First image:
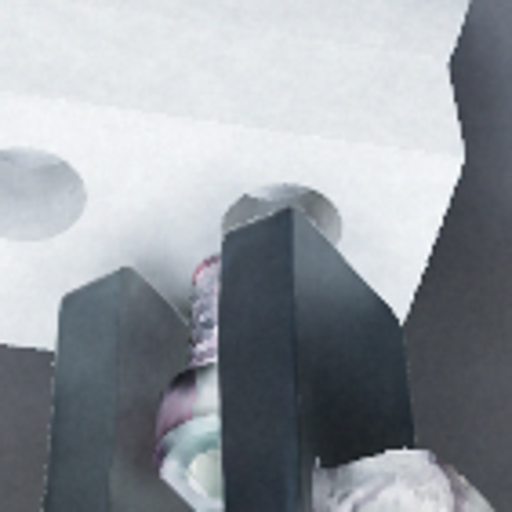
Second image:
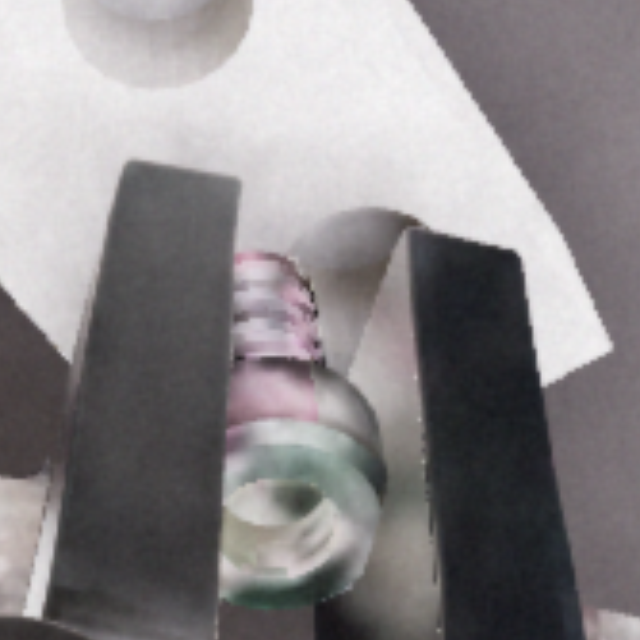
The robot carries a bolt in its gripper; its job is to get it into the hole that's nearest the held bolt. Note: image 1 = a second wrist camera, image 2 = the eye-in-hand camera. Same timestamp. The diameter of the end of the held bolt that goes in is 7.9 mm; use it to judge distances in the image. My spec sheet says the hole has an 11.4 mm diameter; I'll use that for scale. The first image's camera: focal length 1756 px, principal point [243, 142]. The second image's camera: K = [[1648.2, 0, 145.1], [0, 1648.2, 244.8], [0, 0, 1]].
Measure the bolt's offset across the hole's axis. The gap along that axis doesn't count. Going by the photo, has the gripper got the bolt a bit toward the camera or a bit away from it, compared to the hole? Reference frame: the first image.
A bit away from the camera, 5.4 mm.

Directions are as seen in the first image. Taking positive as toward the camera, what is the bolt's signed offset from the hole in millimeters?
-5.4 mm

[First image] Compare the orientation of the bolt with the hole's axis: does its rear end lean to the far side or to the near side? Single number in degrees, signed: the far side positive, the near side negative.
-1

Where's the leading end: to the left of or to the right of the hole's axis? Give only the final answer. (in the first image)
Left

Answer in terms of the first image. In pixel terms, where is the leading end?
[233, 282]

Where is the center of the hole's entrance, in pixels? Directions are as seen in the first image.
[281, 230]

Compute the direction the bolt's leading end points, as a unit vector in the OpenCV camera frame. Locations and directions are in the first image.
[0.02, -0.63, 0.78]

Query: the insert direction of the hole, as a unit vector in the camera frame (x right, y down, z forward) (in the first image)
[-0.03, -0.64, 0.77]

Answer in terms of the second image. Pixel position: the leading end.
[255, 303]

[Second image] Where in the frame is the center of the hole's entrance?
[364, 282]

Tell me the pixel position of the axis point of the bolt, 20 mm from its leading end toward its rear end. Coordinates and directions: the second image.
[273, 488]

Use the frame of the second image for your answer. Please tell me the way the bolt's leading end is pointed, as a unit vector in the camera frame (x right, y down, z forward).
[0.01, -0.48, 0.88]

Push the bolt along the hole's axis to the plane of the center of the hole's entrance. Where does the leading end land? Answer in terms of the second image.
[254, 294]

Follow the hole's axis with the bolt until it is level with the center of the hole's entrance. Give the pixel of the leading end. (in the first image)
[232, 274]
